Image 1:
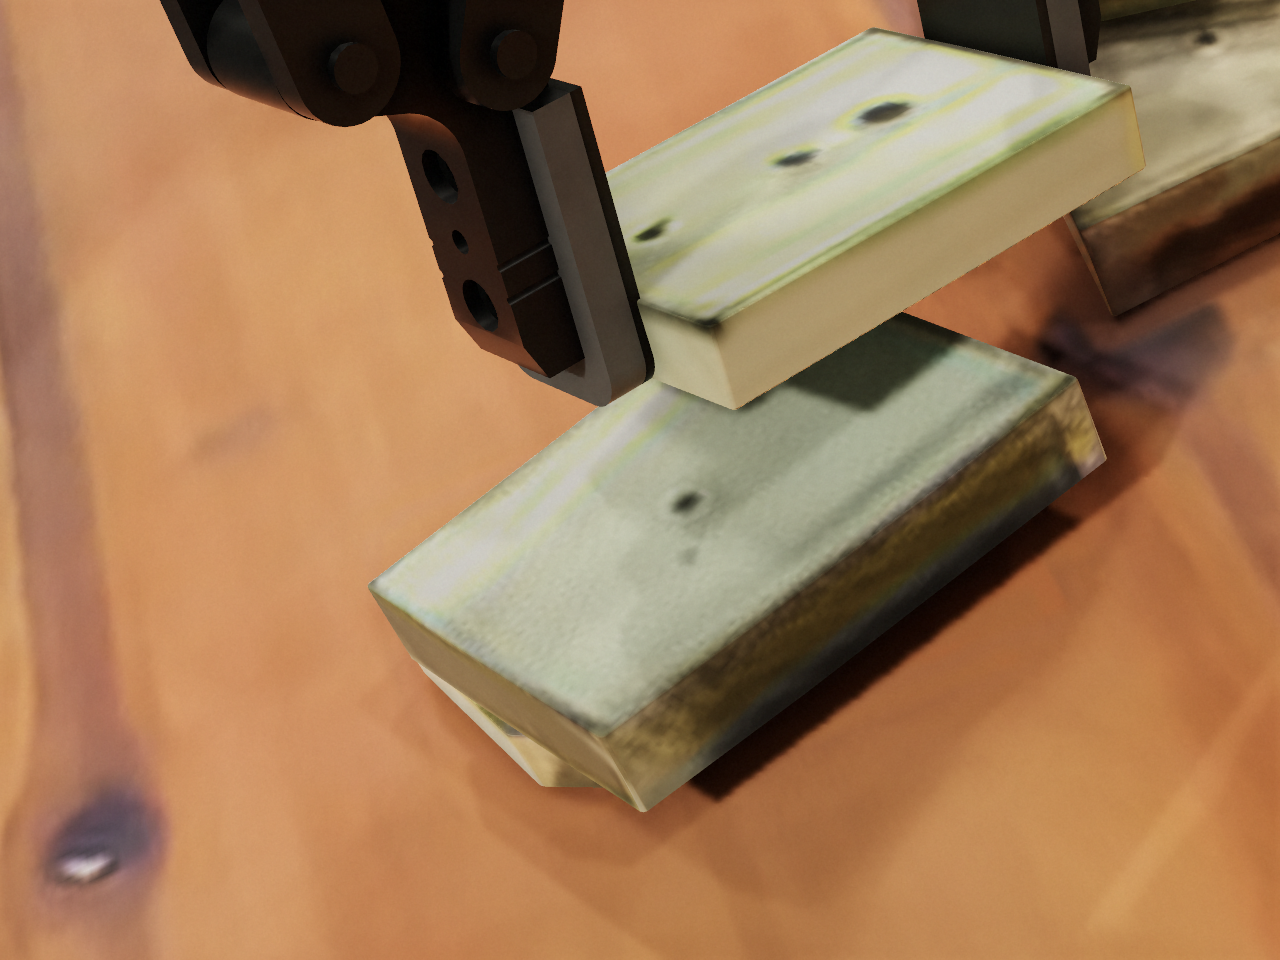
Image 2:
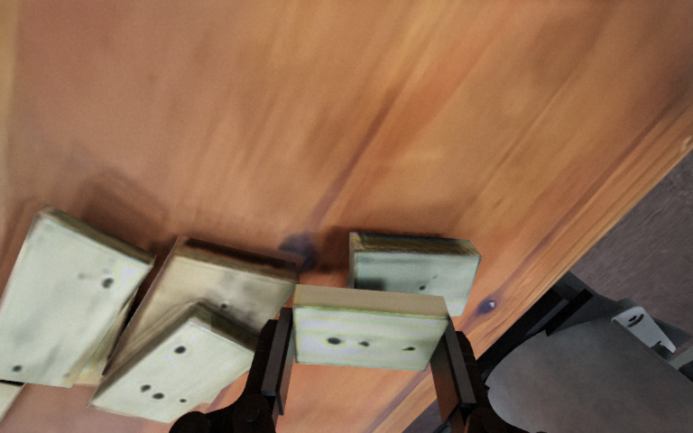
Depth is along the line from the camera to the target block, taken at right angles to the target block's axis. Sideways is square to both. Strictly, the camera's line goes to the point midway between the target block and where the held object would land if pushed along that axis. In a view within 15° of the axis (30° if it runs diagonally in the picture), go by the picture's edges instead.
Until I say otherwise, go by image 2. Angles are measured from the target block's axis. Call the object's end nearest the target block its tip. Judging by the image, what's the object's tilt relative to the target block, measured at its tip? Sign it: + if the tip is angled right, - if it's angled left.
15°
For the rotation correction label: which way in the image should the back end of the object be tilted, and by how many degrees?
Right, 15°
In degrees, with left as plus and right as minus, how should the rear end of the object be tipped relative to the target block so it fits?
-15°
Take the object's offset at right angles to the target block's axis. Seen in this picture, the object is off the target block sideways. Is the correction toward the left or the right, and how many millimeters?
Toward the right, 30.0 mm
